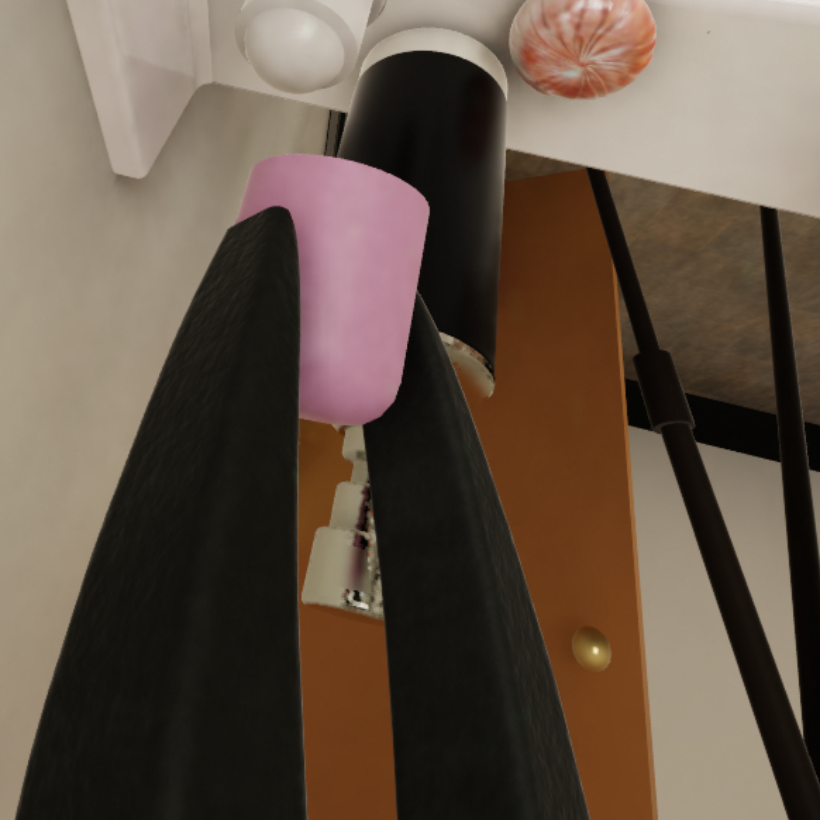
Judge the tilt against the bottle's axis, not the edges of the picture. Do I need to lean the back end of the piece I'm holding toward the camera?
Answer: Yes.
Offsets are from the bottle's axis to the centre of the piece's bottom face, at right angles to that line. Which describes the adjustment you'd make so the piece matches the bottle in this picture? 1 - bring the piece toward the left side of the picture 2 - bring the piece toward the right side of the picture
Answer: 1
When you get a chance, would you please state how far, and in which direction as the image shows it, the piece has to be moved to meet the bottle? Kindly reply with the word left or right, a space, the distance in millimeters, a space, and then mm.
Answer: left 19 mm
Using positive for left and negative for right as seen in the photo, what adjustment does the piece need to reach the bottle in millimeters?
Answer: +19 mm
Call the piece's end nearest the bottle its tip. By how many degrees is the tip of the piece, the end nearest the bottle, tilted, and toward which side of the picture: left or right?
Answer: 2° to the left
